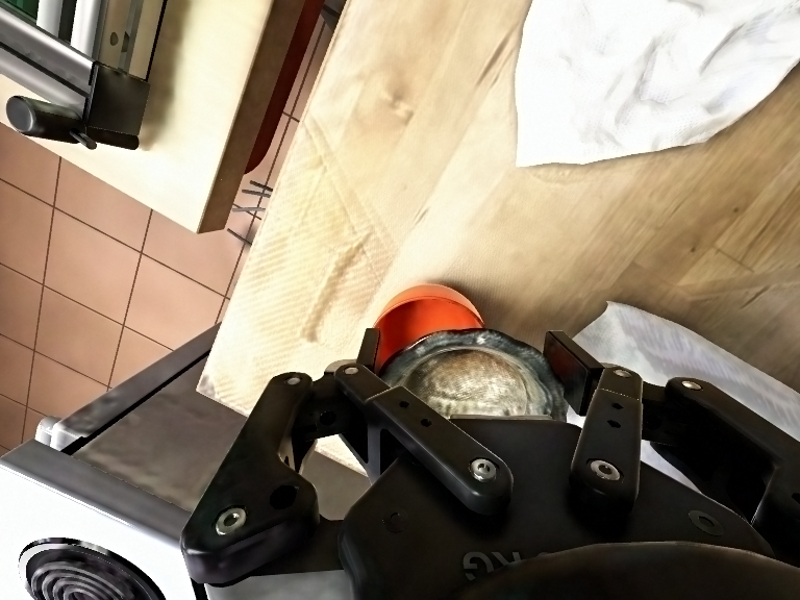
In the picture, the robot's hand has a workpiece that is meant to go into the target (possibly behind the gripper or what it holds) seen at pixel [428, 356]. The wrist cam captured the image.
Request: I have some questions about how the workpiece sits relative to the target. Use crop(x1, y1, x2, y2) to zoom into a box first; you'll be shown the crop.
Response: crop(320, 150, 640, 470)
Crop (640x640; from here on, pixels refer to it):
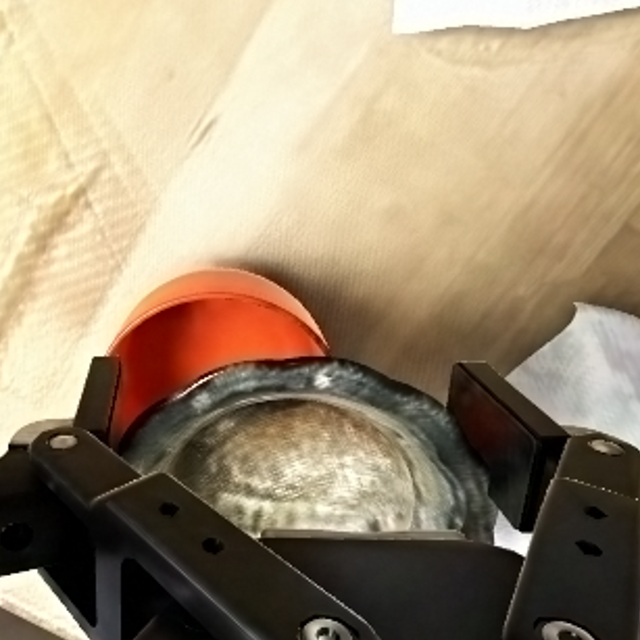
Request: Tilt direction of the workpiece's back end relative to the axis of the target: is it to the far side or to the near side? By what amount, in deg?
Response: 0°
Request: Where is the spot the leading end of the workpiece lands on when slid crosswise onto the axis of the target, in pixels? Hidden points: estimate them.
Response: [216, 443]
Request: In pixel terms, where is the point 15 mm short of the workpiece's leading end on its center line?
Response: [286, 505]
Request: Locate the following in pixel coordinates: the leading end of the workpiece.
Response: [281, 470]
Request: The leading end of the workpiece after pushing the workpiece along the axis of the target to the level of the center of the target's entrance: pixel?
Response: [276, 439]
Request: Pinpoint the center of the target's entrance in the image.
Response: [217, 413]
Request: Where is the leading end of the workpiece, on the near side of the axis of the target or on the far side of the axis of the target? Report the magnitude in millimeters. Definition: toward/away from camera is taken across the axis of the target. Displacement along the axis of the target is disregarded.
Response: Far side, 9 mm
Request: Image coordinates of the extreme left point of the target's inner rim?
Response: [98, 418]
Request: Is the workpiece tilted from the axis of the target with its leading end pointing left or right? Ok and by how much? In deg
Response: 0°
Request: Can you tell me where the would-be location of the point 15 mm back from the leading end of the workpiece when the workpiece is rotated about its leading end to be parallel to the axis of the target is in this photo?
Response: [286, 505]
